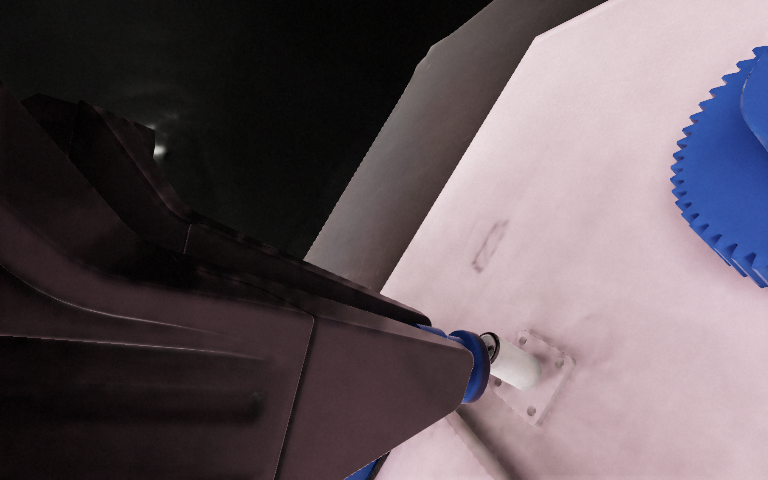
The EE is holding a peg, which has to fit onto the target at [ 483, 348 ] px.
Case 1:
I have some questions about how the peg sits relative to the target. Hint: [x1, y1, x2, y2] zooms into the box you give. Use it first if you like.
[370, 270, 550, 450]
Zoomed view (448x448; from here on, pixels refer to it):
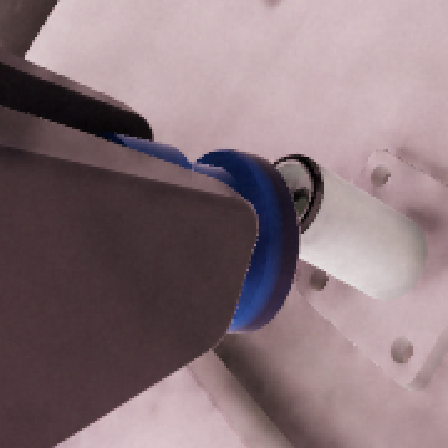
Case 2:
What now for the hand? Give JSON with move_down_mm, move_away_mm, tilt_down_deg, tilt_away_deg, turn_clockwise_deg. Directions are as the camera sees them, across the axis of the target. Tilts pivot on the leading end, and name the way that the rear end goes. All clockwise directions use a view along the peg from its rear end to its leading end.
{"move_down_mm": -5.0, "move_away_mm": 4.3, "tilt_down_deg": -15, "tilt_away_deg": 0, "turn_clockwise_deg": 0}
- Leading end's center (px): (245, 240)
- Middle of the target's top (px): (282, 195)
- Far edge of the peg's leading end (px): (198, 212)
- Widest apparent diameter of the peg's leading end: 180 px
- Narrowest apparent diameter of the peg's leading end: 110 px
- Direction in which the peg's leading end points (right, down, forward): [0.89, 0.25, 0.38]
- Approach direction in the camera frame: [0.79, 0.50, 0.35]
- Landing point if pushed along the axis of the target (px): (289, 264)
